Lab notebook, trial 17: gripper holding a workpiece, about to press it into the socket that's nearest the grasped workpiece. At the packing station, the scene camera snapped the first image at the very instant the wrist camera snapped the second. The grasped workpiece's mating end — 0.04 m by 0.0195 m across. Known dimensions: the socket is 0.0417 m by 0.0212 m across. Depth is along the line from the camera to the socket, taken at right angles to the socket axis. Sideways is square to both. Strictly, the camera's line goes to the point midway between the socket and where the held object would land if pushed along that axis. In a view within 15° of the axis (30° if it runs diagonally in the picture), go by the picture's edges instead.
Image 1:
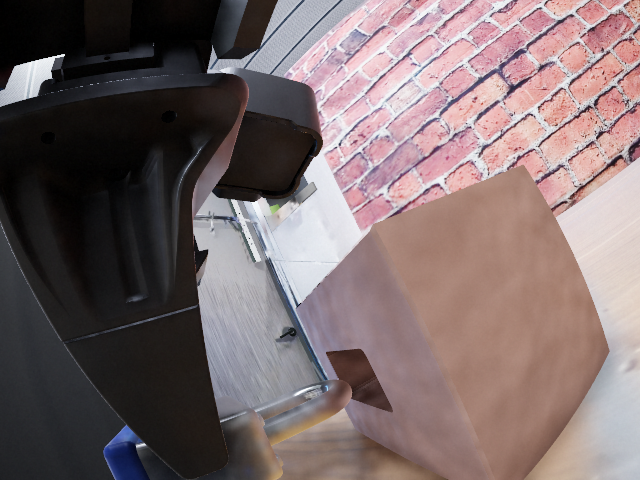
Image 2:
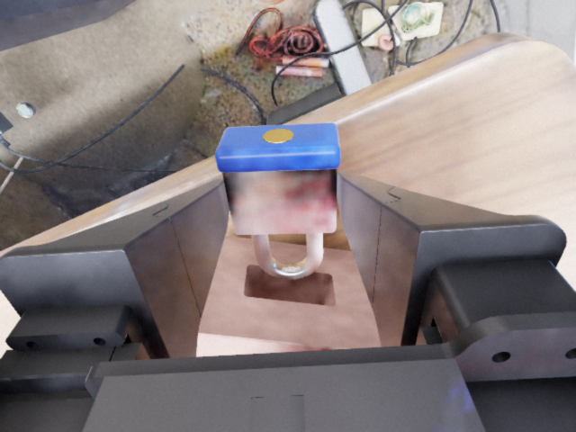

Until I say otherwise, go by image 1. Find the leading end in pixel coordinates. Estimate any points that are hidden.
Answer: (344, 385)
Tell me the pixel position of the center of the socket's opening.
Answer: (353, 378)
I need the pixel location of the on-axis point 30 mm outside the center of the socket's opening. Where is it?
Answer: (271, 419)
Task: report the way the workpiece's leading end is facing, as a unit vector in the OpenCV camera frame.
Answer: [0.83, -0.19, 0.52]
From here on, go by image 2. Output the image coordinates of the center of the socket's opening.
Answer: (290, 284)
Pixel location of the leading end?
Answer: (290, 277)
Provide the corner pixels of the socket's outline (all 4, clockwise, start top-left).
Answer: (247, 264), (331, 274), (336, 306), (242, 296)
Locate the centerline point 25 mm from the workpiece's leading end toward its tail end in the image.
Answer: (287, 235)
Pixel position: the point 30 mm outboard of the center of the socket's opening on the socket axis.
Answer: (300, 232)
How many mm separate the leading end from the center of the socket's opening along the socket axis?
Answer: 4.0 mm
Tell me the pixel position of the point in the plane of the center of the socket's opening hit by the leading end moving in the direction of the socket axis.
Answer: (289, 283)
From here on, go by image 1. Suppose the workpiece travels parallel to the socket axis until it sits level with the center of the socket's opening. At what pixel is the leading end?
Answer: (354, 379)
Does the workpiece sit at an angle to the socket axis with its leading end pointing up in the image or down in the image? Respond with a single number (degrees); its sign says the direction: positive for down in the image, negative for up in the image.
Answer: 1
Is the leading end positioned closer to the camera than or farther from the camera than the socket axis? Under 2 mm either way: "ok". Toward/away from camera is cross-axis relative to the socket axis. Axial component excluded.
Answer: ok
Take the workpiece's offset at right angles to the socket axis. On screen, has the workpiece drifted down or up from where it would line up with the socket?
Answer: Down
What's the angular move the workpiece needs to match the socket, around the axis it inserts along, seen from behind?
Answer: 2 degrees counterclockwise
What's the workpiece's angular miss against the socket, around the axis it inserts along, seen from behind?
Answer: 2 degrees clockwise
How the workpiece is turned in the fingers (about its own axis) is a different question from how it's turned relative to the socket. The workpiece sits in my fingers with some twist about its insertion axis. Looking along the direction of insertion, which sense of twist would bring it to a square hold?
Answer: Counterclockwise
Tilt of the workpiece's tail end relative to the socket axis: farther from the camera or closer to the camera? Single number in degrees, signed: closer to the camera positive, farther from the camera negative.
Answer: 13
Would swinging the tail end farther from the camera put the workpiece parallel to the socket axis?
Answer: Yes
